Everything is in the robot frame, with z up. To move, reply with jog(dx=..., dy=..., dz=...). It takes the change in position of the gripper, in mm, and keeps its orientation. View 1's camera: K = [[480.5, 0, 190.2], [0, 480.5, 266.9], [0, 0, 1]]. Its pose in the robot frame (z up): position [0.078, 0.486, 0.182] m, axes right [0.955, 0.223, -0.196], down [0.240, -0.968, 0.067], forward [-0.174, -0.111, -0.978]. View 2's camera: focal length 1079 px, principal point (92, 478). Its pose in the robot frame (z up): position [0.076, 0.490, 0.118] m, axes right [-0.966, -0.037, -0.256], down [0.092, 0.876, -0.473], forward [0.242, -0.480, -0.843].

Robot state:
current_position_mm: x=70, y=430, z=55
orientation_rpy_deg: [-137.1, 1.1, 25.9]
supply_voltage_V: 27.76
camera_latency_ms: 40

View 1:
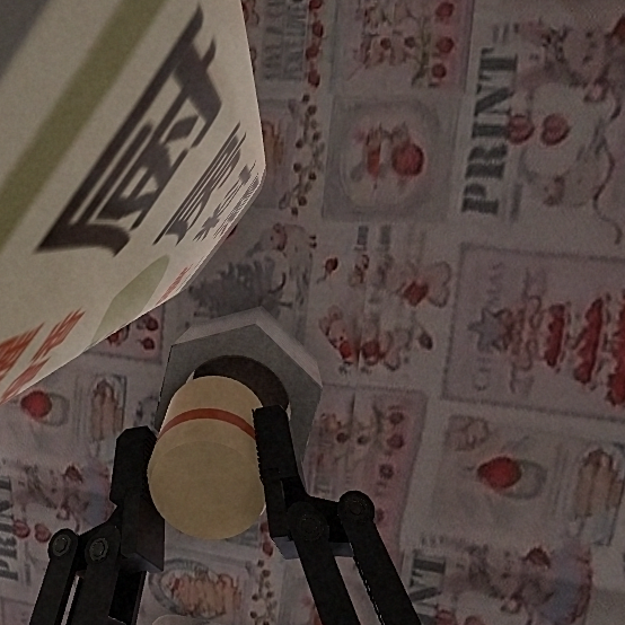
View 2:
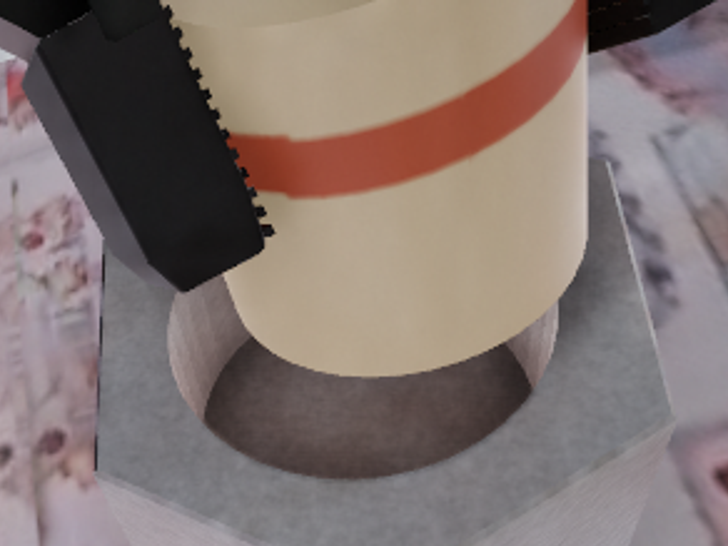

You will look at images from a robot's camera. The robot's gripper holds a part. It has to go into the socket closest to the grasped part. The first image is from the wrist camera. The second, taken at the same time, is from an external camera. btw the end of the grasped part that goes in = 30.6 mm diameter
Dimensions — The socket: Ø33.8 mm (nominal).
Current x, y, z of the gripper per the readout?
x=70, y=430, z=55
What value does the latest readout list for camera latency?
40 ms
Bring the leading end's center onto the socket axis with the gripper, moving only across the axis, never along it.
jog(dx=4, dy=4, dz=0)
